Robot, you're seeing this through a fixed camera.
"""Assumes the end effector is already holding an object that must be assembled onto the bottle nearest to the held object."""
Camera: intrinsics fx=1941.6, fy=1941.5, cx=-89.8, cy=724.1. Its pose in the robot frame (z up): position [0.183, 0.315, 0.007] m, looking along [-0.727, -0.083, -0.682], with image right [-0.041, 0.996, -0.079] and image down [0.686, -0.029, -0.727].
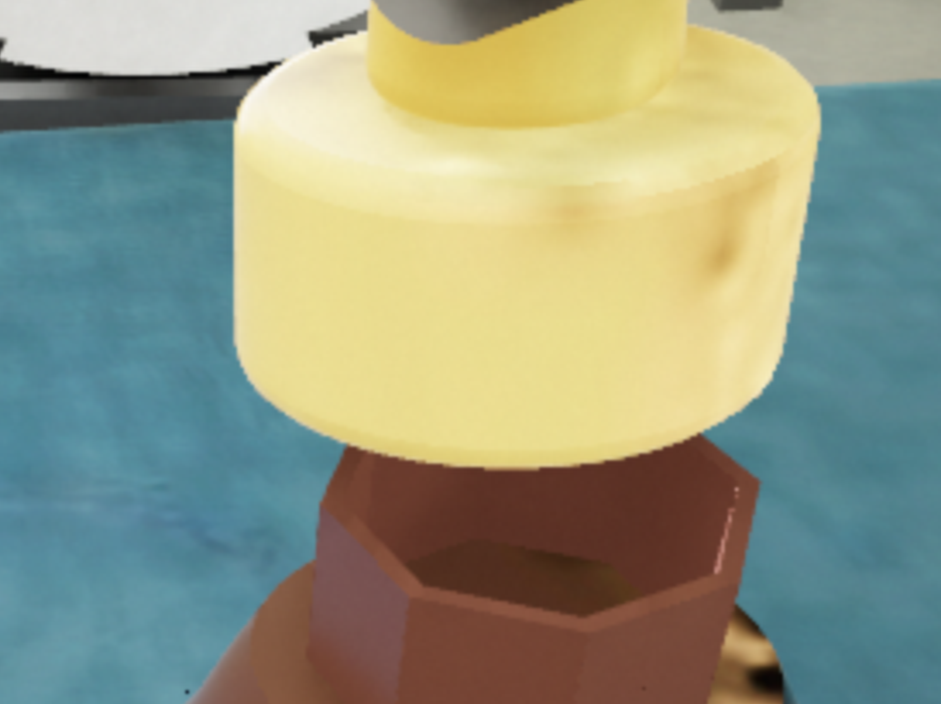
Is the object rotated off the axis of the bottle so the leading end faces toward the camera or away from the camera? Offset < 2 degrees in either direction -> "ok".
Toward
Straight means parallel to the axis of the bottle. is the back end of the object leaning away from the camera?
yes
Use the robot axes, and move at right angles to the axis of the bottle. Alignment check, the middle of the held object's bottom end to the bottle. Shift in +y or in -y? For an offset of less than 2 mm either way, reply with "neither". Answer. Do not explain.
+y
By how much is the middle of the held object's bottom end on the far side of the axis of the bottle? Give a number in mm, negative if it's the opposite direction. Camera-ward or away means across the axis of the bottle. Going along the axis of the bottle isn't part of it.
3.7
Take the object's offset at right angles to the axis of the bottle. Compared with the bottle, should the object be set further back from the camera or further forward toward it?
Further forward
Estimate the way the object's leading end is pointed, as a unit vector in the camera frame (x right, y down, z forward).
[0.10, 0.81, 0.58]
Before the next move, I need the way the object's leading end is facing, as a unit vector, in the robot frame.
[0.13, 0.03, -0.99]
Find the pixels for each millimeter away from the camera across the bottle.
8.6
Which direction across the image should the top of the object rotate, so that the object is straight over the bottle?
Right
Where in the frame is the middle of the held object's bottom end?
(497, 354)
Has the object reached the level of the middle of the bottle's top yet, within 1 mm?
No
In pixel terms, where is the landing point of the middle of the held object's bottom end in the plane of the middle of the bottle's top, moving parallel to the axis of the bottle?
(482, 454)
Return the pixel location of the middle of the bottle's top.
(541, 492)
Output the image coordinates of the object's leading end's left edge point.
(241, 343)
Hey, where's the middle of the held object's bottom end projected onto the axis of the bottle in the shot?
(559, 391)
